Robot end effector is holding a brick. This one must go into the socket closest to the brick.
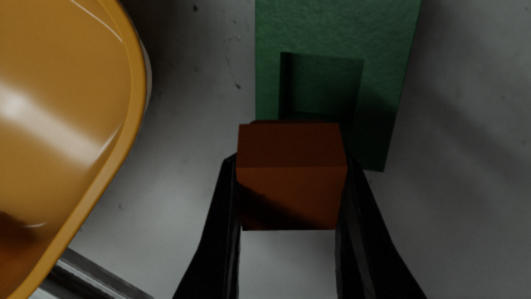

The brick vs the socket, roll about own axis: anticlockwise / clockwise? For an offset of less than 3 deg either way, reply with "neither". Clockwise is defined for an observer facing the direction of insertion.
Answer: neither
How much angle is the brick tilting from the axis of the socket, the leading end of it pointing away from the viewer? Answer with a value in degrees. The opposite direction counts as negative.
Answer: -9
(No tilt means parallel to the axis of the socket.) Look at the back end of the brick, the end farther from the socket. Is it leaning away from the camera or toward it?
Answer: Away
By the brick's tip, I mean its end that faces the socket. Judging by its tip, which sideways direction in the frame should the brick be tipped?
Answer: Right
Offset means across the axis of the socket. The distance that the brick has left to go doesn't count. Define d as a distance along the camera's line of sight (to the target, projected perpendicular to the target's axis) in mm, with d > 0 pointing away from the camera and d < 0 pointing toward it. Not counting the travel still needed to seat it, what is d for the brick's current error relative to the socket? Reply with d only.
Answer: 5.2
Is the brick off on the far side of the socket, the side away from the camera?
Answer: Yes
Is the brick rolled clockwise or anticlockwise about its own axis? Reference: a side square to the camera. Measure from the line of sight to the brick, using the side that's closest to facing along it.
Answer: Clockwise
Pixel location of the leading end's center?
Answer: (286, 147)
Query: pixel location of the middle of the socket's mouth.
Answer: (317, 93)
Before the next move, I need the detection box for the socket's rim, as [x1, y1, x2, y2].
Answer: [277, 51, 364, 132]
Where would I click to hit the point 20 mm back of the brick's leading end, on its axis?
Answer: (289, 191)
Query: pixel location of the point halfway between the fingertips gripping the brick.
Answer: (288, 165)
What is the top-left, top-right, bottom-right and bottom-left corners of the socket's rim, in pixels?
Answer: (280, 51), (364, 59), (352, 132), (277, 123)
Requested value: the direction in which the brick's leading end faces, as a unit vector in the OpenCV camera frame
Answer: [0.00, -0.71, 0.71]
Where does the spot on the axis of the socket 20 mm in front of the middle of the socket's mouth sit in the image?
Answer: (312, 115)
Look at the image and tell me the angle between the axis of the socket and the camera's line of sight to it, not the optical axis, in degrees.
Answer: 25 deg
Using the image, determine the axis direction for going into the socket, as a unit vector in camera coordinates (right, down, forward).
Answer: [0.22, -0.53, 0.82]
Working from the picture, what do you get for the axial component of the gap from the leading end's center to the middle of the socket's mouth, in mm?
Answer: 38.5 mm
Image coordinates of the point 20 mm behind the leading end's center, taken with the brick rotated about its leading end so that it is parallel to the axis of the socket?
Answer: (275, 181)
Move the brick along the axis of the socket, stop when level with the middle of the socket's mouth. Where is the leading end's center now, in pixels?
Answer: (302, 100)
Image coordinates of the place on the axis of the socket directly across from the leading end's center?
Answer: (305, 139)
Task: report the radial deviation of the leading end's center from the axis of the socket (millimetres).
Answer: 7.5 mm
